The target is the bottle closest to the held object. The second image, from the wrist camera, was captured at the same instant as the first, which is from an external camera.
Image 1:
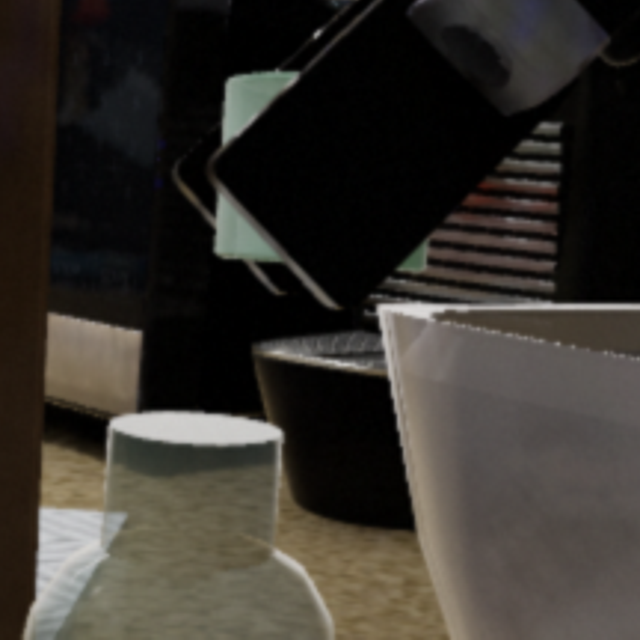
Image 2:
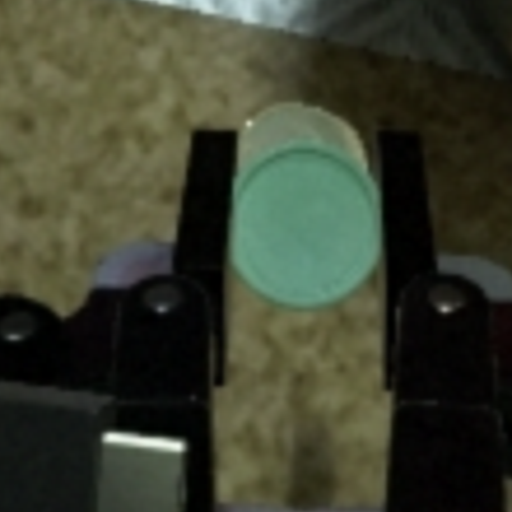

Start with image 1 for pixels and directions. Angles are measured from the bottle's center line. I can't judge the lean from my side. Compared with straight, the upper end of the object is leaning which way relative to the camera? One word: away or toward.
away
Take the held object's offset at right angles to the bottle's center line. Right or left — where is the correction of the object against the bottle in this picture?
Left
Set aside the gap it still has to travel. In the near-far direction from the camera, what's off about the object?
It's too far from the camera.
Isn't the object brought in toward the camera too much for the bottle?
No
